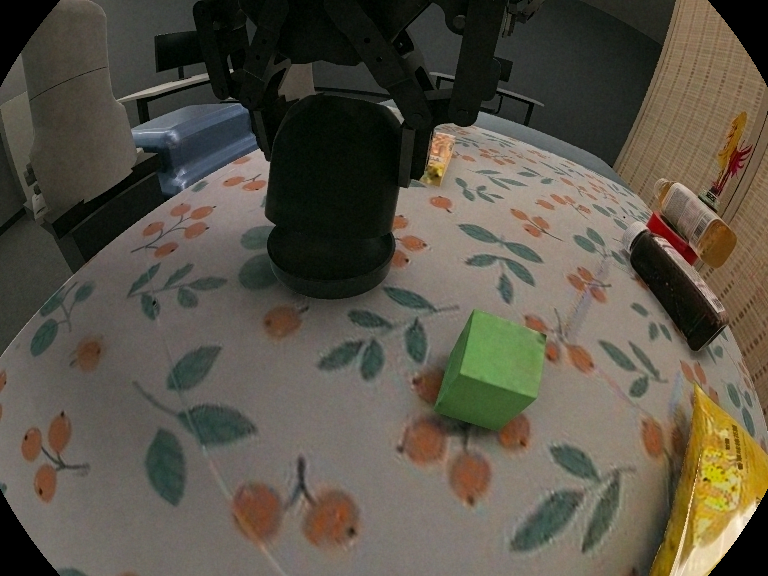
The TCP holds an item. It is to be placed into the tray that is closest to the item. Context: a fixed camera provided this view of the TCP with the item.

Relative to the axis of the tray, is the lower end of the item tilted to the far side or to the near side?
near side

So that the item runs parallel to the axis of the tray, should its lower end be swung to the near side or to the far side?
far side

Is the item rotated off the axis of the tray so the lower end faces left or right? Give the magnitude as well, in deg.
6° left

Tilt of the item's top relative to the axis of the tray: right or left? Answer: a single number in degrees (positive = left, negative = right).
-6

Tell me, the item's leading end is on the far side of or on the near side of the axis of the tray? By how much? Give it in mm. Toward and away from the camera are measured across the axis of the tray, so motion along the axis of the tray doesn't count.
4.2 mm to the near side

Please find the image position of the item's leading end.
(329, 215)

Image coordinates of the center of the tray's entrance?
(331, 237)

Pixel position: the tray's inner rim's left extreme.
(270, 238)

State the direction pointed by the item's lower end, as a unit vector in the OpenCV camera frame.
[-0.19, 0.86, 0.47]

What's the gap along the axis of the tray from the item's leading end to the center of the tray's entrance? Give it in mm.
19.5 mm

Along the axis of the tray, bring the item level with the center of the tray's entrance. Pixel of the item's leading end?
(328, 241)

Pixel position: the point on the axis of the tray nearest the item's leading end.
(331, 211)
